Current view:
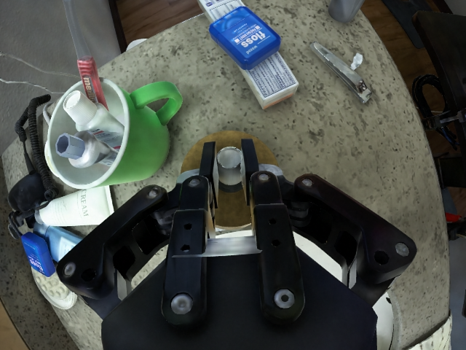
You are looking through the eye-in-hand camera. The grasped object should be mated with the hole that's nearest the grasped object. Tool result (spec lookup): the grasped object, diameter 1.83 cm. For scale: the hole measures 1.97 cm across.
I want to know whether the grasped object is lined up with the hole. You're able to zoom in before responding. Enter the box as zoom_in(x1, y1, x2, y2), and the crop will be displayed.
zoom_in(180, 130, 280, 230)
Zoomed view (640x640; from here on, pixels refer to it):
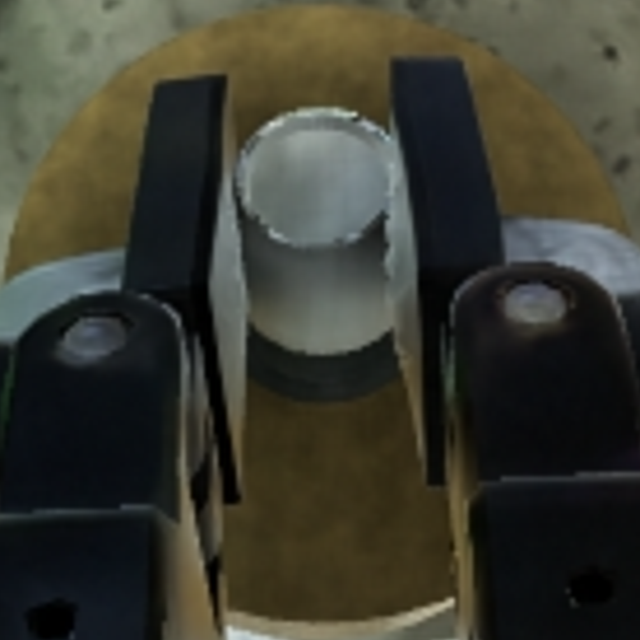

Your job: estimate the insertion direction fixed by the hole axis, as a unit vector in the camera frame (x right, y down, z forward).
[-0.04, 0.29, 0.96]

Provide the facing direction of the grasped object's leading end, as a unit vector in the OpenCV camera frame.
[0.04, 0.44, 0.89]

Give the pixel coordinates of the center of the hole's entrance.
(323, 292)

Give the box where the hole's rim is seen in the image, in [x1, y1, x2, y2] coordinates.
[231, 205, 416, 382]

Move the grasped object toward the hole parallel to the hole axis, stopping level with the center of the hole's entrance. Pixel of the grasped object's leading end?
(323, 299)

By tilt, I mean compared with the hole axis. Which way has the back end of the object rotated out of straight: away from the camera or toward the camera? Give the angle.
Away from the camera, 9.0°

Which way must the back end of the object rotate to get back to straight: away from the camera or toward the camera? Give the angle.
Toward the camera, 9.0°

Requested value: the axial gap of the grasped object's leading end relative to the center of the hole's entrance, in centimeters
0.86

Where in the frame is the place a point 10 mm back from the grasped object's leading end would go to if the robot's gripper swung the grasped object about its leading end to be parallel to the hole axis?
(329, 242)

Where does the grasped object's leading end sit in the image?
(326, 274)

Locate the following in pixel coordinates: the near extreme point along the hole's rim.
(314, 383)

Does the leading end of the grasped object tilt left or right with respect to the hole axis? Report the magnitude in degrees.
5.4° right

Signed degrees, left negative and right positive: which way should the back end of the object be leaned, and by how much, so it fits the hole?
+5.4°

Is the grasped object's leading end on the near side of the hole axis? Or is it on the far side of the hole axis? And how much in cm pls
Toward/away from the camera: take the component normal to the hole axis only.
0.07 cm to the near side
